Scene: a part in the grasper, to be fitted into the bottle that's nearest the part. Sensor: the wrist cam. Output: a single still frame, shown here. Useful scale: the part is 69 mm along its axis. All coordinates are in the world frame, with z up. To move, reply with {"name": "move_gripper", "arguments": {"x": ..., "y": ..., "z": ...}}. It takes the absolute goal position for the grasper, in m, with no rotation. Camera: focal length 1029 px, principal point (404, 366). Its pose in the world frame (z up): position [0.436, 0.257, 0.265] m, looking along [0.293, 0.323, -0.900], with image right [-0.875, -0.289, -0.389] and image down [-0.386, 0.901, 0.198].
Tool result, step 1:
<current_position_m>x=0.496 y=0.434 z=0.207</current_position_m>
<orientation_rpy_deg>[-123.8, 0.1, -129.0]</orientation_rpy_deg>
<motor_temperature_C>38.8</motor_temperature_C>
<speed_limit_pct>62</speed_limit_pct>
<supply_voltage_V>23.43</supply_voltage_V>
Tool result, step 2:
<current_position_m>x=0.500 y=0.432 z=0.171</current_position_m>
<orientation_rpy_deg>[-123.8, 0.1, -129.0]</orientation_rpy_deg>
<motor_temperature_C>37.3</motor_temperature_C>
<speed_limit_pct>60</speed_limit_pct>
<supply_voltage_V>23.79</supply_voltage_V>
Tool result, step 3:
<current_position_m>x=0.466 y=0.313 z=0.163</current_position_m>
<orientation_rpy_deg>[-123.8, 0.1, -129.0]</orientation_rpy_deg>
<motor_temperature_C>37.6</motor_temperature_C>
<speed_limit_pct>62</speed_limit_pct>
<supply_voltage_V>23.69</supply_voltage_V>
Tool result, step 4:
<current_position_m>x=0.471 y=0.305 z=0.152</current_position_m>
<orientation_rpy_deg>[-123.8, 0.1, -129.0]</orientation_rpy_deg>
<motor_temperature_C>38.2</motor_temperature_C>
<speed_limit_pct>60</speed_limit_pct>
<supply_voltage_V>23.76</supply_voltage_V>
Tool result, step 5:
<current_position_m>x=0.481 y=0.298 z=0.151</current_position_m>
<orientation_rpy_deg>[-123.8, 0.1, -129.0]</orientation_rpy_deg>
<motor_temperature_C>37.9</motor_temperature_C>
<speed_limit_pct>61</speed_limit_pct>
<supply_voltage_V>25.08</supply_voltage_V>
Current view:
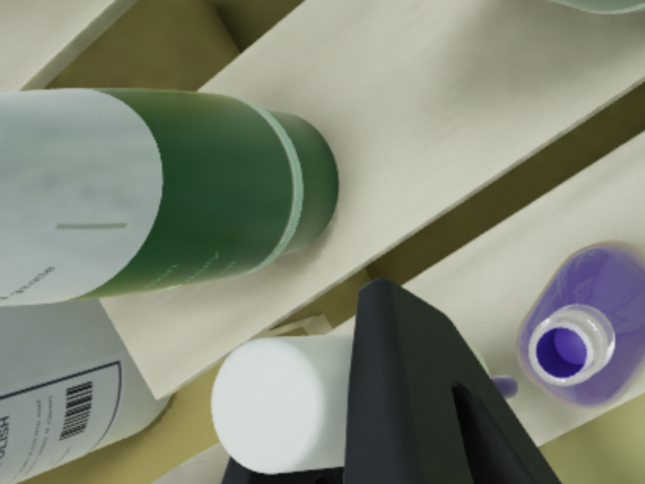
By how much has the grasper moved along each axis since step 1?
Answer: x=-0.015 y=-0.136 z=-0.056
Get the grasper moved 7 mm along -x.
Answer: {"name": "move_gripper", "arguments": {"x": 0.474, "y": 0.298, "z": 0.151}}
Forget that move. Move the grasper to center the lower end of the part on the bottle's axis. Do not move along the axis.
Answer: {"name": "move_gripper", "arguments": {"x": 0.478, "y": 0.294, "z": 0.151}}
